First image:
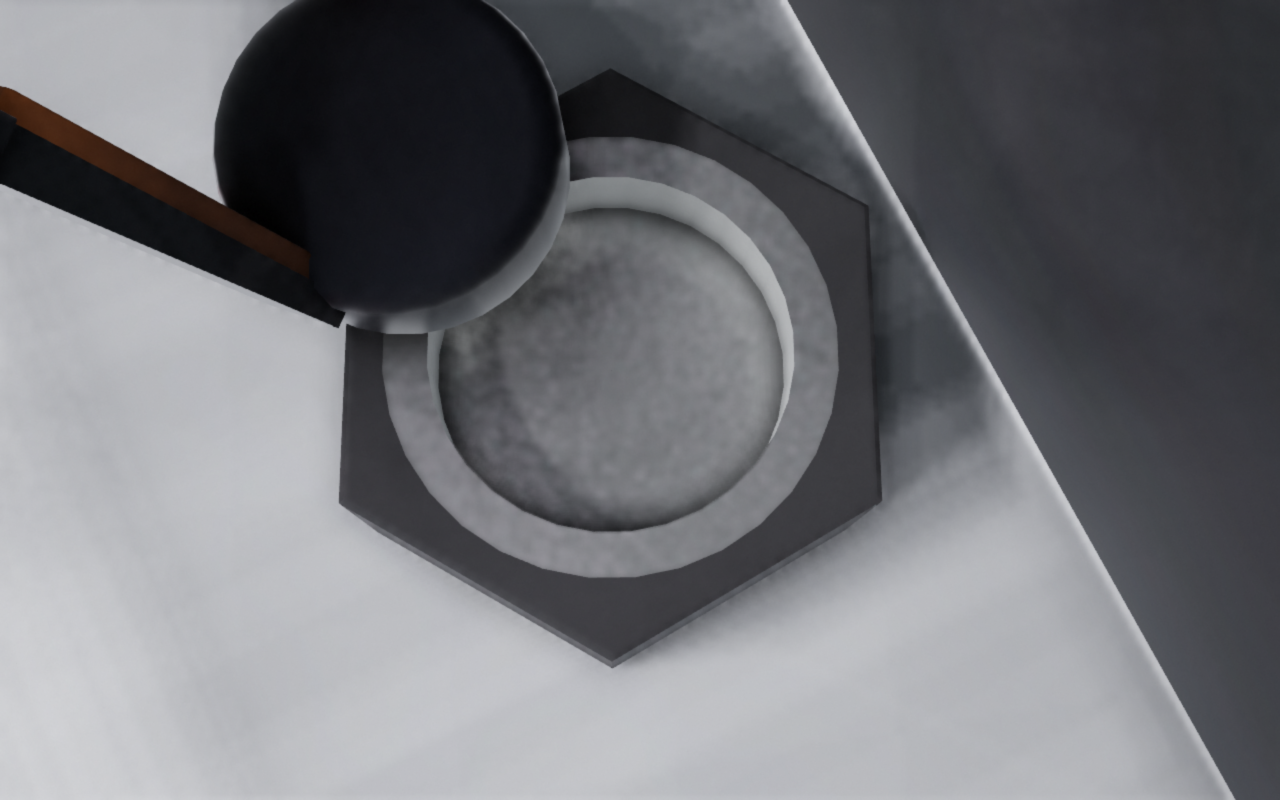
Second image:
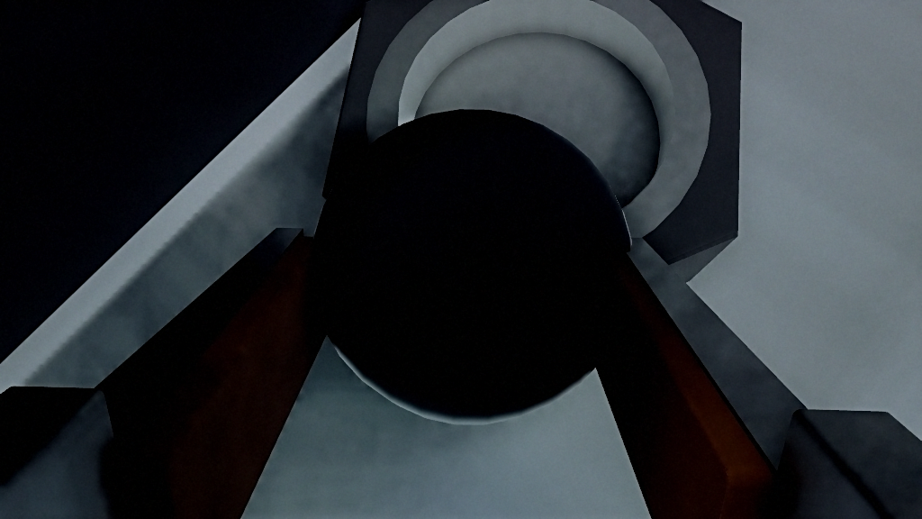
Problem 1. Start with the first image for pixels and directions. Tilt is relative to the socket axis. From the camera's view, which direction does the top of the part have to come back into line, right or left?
Right
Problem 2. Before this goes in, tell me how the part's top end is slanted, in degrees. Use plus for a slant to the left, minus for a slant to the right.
+3°
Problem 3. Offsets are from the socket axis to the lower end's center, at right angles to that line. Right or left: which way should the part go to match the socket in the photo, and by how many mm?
Right, 21.1 mm
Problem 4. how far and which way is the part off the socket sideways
21.1 mm left
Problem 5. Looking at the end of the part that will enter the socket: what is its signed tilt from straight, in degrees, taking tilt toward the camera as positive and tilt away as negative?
-5°
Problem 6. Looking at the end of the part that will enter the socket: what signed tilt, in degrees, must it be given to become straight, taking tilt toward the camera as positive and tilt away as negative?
5°
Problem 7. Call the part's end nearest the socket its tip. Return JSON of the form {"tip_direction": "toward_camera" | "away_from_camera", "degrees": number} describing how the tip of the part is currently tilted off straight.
{"tip_direction": "away_from_camera", "degrees": 5}
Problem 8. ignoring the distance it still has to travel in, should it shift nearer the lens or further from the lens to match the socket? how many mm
nearer the lens, 28.9 mm
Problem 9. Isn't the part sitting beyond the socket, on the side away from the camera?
Yes
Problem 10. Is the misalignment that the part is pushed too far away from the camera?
Yes
